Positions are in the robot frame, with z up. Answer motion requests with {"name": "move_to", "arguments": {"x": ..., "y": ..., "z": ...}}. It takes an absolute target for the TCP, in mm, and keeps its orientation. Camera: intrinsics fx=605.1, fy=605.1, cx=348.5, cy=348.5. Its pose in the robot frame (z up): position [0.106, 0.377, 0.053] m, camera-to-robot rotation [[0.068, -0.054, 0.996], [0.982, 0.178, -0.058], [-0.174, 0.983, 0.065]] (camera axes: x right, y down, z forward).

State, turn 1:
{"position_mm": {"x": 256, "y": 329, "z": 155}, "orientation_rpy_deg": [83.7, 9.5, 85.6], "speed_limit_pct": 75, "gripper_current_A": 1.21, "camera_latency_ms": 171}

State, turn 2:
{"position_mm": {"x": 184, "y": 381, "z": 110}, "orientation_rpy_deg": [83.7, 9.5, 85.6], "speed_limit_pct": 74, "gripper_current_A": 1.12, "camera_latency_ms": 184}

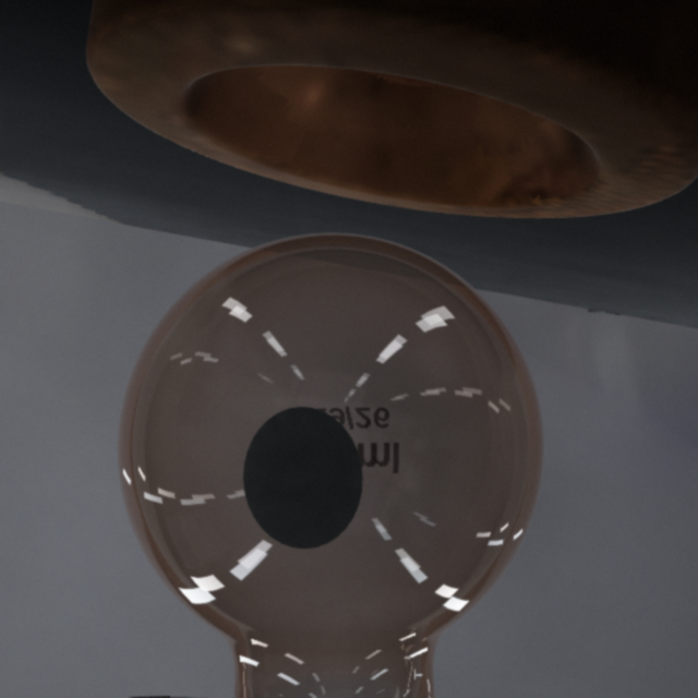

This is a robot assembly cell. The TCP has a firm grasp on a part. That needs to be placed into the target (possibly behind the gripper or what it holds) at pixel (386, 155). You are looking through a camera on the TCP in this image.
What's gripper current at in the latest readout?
1.12 A

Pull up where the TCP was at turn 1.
{"x": 256, "y": 329, "z": 155}

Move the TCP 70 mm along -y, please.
{"name": "move_to", "arguments": {"x": 184, "y": 311, "z": 110}}
